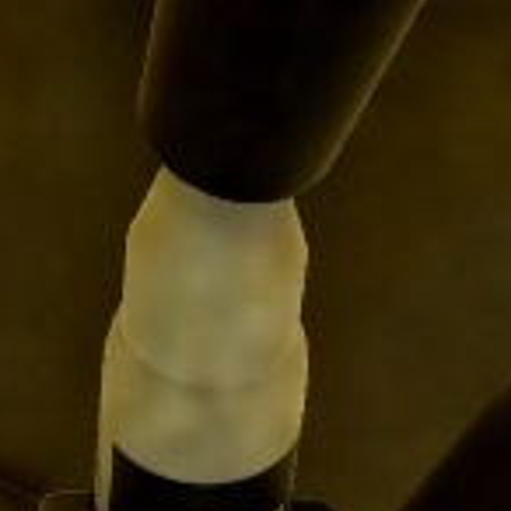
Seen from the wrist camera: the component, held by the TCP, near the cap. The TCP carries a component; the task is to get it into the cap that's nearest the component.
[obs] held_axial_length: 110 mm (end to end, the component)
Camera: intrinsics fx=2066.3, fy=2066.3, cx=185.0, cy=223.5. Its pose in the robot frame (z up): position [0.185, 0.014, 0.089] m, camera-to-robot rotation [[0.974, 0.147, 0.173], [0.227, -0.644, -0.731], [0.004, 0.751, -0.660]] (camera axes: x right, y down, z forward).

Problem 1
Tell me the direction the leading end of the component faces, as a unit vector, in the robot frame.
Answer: [-0.16, 0.98, -0.11]
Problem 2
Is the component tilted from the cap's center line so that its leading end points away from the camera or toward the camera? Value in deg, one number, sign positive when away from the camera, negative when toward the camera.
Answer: 4
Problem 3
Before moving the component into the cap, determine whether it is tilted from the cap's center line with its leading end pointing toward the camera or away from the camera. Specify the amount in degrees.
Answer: away, 4°
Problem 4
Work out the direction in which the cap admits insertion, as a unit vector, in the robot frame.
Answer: [0.00, 1.00, 0.01]
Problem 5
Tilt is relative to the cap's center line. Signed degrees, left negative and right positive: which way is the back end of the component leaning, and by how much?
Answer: +11°
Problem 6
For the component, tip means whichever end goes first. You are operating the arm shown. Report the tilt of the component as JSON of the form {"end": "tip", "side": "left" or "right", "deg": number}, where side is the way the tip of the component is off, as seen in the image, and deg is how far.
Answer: {"end": "tip", "side": "left", "deg": 11}
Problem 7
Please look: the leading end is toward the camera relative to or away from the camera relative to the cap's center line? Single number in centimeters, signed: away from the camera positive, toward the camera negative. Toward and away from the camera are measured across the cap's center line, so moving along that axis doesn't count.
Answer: -0.05
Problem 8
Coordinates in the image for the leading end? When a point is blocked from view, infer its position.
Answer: [226, 151]
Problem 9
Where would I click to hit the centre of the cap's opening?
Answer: [236, 127]
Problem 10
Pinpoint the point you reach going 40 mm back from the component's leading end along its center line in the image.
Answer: [192, 494]
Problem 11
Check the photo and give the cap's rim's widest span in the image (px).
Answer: 194 px
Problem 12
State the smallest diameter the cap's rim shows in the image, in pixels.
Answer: 135 px
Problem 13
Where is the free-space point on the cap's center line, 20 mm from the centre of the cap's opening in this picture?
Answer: [176, 289]
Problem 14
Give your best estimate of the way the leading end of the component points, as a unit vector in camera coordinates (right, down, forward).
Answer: [0.06, -0.74, -0.67]
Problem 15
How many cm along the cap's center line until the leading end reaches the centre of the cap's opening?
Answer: 0.23 cm
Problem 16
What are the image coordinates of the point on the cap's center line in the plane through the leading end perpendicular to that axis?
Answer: [228, 147]
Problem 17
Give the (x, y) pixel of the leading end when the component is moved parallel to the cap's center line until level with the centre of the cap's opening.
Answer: [233, 130]
